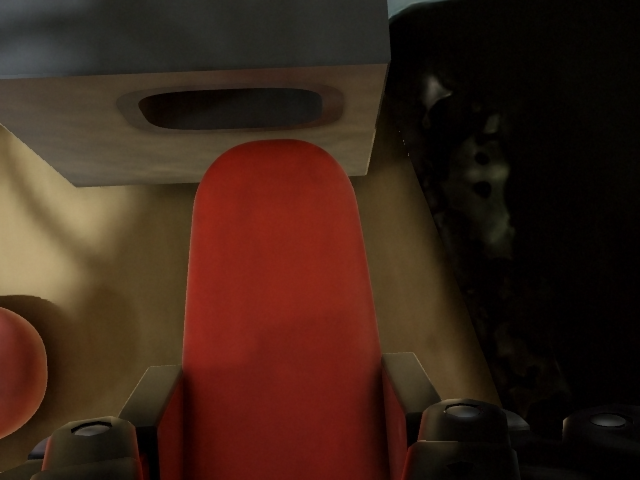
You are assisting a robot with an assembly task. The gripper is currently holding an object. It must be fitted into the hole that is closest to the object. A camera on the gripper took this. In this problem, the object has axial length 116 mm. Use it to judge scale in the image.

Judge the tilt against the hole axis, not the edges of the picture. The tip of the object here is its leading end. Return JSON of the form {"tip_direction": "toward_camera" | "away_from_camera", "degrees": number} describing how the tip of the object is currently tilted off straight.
{"tip_direction": "away_from_camera", "degrees": 6.5}
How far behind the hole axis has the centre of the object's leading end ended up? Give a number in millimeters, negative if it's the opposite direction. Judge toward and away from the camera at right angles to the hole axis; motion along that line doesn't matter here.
+5
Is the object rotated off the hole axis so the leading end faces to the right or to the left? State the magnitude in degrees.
0.4° left
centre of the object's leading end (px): (273, 148)
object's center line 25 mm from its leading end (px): (278, 258)
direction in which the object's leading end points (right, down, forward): [-0.06, -0.95, 0.31]
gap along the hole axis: 7 mm
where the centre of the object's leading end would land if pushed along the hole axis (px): (272, 118)
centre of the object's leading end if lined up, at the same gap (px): (233, 141)
